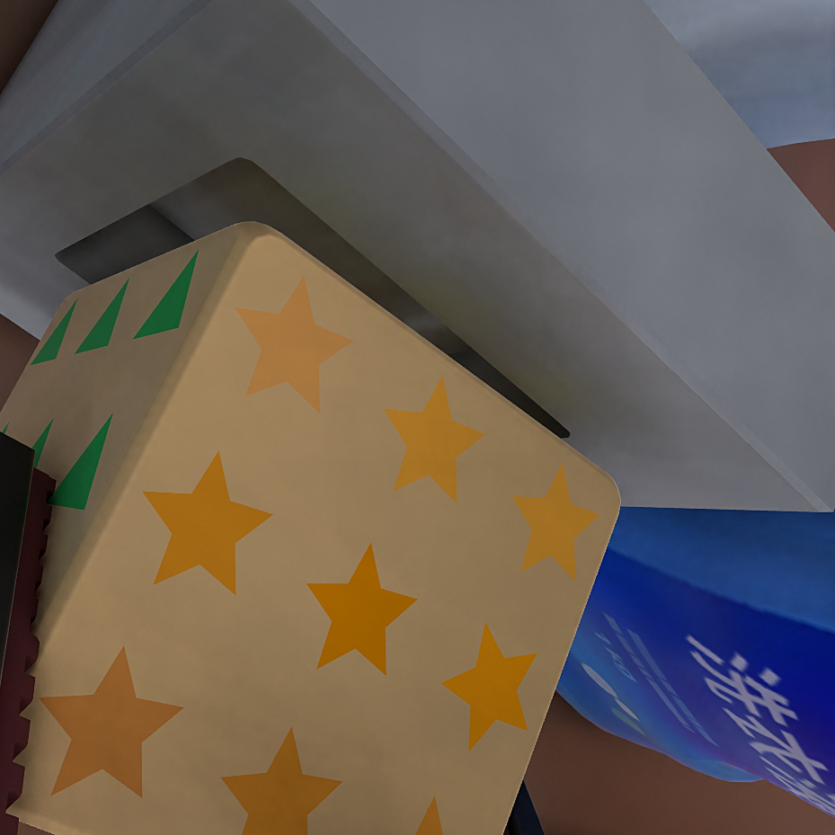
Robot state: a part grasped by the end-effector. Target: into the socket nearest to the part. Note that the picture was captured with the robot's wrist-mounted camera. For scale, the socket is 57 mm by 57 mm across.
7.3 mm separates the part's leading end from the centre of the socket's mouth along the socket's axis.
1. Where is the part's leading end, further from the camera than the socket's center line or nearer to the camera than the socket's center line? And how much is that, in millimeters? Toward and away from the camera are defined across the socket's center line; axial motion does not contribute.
10.2 mm nearer
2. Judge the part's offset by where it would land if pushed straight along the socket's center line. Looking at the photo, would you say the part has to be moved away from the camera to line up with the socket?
Yes
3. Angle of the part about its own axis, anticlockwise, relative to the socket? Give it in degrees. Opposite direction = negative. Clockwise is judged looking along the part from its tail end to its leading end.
+2
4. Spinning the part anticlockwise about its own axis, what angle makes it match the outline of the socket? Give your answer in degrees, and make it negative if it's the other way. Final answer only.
-2
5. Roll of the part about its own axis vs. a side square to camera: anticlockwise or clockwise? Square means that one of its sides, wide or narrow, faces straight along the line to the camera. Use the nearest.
clockwise
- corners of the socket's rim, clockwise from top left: [50, 255], [243, 153], [576, 437], [319, 448]
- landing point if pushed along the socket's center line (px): [344, 330]
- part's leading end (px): [321, 378]
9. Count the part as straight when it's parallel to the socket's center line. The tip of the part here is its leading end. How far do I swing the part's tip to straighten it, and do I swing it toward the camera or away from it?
4°, away from the camera
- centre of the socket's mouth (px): [291, 338]
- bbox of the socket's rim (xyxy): [50, 153, 576, 448]
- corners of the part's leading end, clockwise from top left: [66, 289], [256, 206], [636, 487], [358, 475]
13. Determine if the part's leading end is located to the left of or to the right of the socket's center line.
right
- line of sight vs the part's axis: 72 deg
